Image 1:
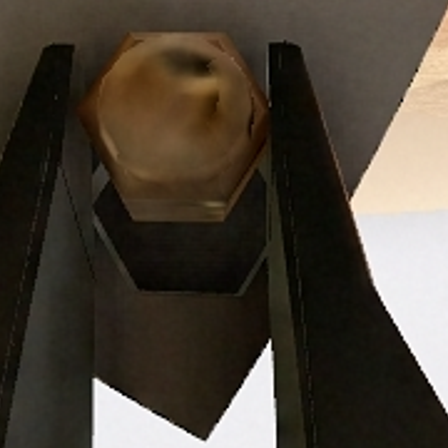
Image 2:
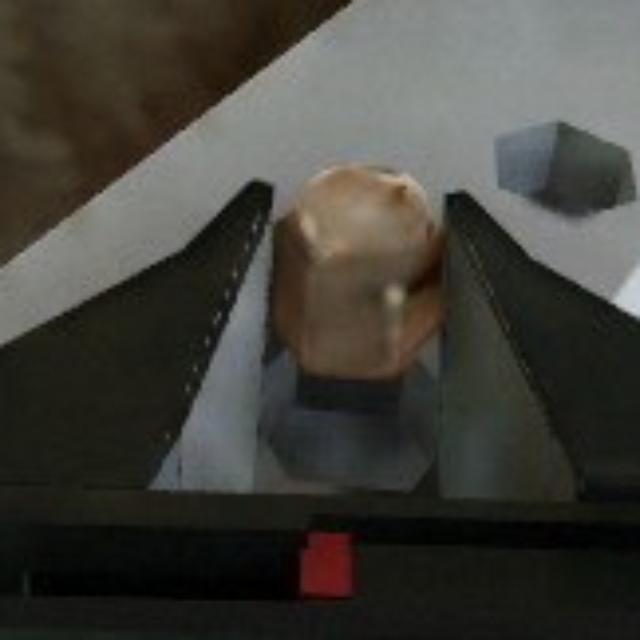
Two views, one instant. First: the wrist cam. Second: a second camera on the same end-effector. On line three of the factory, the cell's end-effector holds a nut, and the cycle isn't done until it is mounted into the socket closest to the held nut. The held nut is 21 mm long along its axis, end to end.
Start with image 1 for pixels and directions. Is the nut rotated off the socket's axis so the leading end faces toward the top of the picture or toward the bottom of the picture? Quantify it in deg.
down, 4 deg
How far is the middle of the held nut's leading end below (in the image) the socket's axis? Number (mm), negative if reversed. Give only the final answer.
-5.2
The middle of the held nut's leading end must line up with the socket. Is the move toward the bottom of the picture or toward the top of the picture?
down
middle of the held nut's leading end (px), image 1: [180, 149]
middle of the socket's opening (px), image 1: [187, 201]
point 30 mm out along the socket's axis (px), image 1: [185, 165]
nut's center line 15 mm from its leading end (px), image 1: [174, 112]
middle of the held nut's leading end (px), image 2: [352, 333]
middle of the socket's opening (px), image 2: [352, 408]
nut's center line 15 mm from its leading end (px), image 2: [363, 225]
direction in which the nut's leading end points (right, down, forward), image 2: [-0.10, 0.86, 0.49]
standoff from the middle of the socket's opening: 6.5 mm
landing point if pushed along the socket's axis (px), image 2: [347, 373]
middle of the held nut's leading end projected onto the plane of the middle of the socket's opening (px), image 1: [181, 158]
